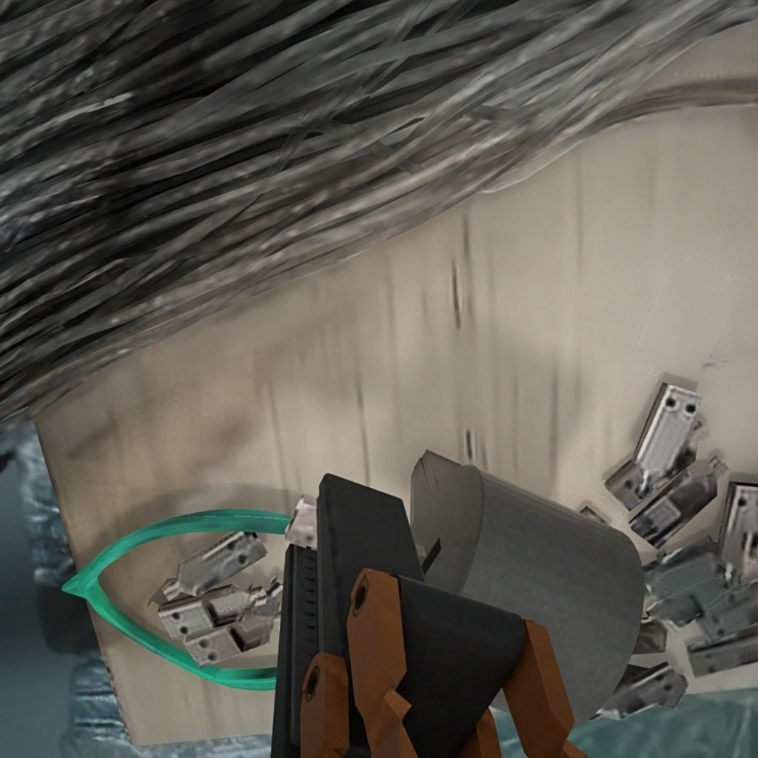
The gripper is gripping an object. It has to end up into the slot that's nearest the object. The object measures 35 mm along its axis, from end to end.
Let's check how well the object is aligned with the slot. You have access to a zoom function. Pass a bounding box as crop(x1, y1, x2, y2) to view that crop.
crop(270, 440, 490, 660)
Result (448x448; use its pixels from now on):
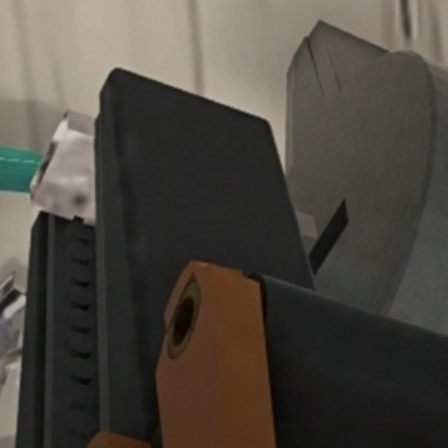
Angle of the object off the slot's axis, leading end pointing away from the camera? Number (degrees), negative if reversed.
3.2
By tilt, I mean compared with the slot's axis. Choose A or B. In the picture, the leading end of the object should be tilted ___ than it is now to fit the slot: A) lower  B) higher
A
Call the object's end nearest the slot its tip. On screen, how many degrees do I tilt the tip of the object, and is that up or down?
4.6°, down
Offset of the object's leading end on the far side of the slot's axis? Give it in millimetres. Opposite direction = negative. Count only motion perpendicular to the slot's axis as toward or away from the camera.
-0.2
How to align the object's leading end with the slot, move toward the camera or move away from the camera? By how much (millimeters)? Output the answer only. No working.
0.2 mm away
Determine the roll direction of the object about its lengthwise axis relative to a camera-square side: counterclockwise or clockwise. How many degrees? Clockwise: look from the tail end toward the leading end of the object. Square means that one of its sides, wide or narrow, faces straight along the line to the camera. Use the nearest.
32.6 degrees clockwise
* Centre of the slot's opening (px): [321, 248]
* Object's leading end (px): [307, 238]
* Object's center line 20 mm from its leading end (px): [162, 192]
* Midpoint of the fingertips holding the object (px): [151, 191]
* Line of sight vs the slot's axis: 71.3 degrees
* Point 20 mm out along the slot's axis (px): [180, 189]
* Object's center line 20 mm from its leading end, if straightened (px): [165, 179]
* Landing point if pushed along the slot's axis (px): [323, 245]
